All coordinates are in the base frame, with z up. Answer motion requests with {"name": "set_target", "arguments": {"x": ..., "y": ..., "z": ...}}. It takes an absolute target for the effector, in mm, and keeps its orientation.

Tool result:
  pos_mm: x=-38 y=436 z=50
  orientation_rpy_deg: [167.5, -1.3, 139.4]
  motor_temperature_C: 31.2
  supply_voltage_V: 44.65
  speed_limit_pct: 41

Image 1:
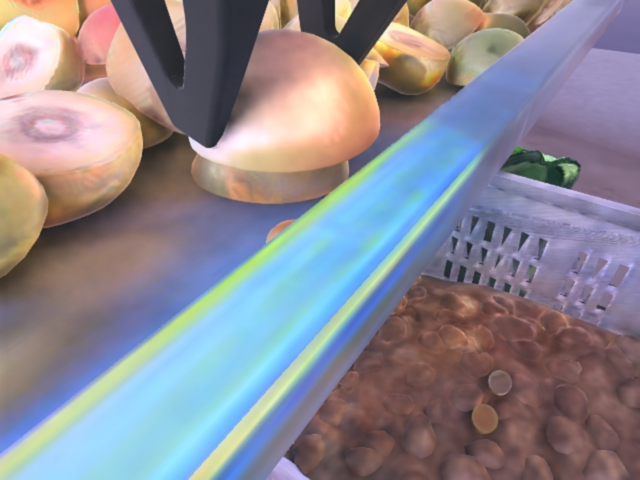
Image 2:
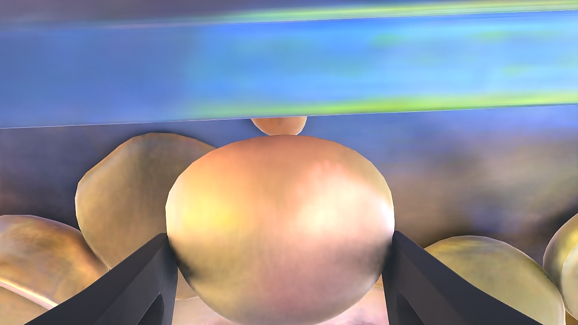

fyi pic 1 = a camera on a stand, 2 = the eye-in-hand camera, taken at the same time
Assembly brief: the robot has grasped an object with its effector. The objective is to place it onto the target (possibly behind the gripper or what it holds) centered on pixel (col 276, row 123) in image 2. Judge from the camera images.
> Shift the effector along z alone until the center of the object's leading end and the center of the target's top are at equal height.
{"name": "set_target", "arguments": {"x": -38, "y": 436, "z": 14}}

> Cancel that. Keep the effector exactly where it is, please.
{"name": "set_target", "arguments": {"x": -38, "y": 436, "z": 50}}
